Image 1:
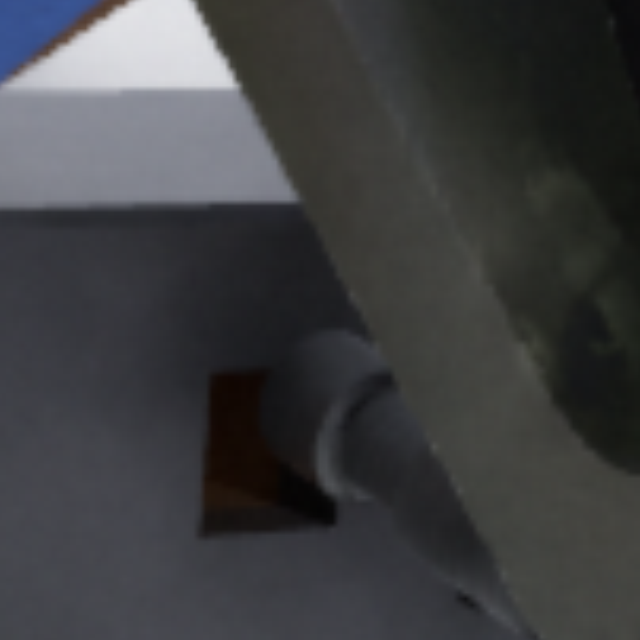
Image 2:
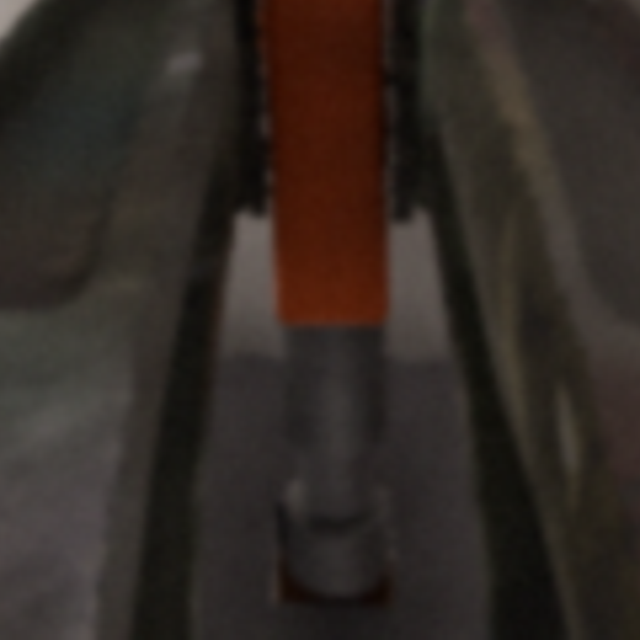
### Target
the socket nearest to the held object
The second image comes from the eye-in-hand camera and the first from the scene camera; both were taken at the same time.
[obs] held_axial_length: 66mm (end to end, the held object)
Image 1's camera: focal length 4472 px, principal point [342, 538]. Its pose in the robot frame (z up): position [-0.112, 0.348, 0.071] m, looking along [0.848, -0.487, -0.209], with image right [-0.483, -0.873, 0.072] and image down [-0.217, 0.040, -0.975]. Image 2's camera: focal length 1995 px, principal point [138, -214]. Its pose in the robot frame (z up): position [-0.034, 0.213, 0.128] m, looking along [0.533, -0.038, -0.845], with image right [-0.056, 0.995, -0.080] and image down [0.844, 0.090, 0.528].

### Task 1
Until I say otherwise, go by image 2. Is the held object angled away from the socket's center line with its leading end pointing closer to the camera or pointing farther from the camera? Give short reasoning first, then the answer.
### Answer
If it were straight, the held object would be seen about 38° from end-on
It's seen about 49° from end-on
Its back end leans 49 - 38 = 11° farther from the camera, so its leading end points closer to the camera
=> closer
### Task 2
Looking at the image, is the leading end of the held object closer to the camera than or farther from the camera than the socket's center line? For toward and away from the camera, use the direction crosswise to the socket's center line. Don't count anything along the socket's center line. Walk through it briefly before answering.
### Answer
Image 2: leading end at [338, 567], socket at [333, 554]
Image 1: leading end at [312, 392], socket at [273, 450]
Let g be the gap along the axis, d the offset away from image 2's camera, and s the offset to the right in image 2
s ≈ 0.4 mm
In image 2 it looks -0.9 mm out along the axis: 0.61 g + 0.79 d = -0.9
In image 1 it looks -3.8 mm across the axis (down is positive): 0.94 d + 0.33 s = -3.8
Solving: g = 3.9 mm, d = -4.2 mm
=> closer
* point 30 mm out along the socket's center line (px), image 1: [602, 573]
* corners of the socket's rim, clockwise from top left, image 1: [210, 372], [348, 365], [335, 527], [197, 537]
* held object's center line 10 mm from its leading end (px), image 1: [415, 465]
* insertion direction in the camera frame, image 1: [-0.57, -0.22, 0.79]
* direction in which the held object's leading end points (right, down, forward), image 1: [-0.56, -0.41, 0.72]
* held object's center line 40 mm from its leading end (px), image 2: [327, 115]
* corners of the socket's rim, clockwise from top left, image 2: [276, 504], [390, 508], [393, 606], [274, 602]
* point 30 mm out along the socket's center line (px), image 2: [333, 286]
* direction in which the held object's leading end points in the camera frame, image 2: [0.05, 0.94, 0.33]
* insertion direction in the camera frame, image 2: [0.05, 0.86, 0.51]
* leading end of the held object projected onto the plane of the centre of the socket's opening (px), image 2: [338, 597]
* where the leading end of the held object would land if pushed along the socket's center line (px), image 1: [274, 379]
